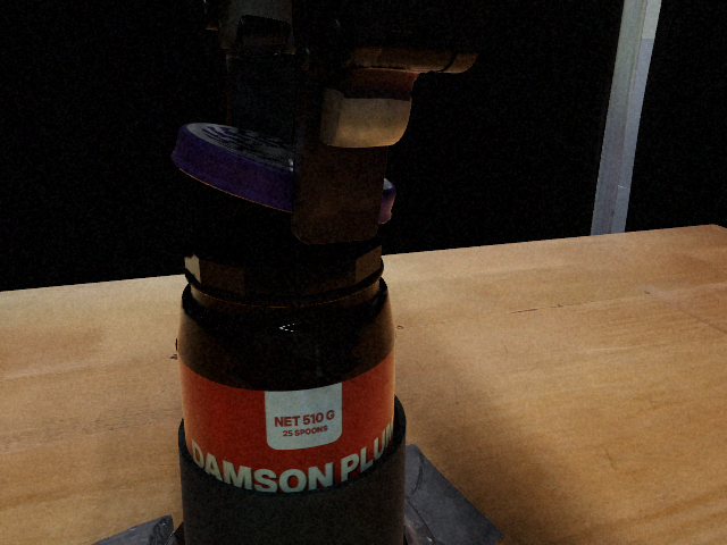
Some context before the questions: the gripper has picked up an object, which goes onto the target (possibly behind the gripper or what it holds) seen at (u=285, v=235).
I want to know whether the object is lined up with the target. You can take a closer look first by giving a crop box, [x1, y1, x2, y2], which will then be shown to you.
[70, 10, 460, 400]
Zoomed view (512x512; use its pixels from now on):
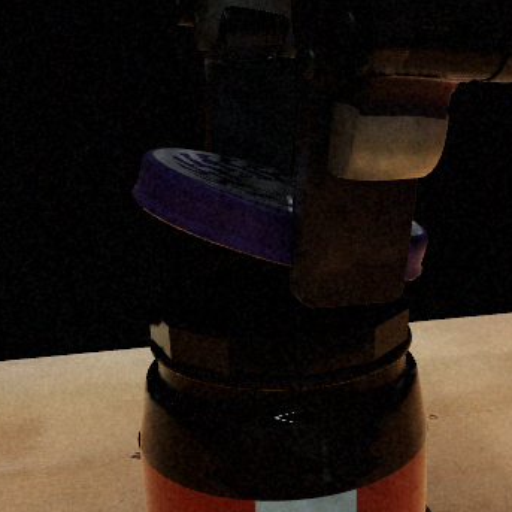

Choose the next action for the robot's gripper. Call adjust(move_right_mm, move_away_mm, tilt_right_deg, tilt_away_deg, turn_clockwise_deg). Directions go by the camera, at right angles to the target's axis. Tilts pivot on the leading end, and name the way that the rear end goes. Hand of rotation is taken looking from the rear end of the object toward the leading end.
adjust(-0.4, -2.5, -16, -2, 0)
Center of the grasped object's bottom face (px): [281, 231]
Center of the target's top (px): [282, 295]
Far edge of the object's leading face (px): [279, 207]
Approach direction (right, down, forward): [-0.02, 0.93, 0.37]
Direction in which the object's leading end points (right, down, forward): [-0.29, 0.91, 0.28]
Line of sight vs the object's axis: 79°
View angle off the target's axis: 72°
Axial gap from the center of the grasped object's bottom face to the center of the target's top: 15 mm
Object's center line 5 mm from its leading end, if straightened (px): [281, 209]
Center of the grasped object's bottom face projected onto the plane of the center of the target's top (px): [283, 292]
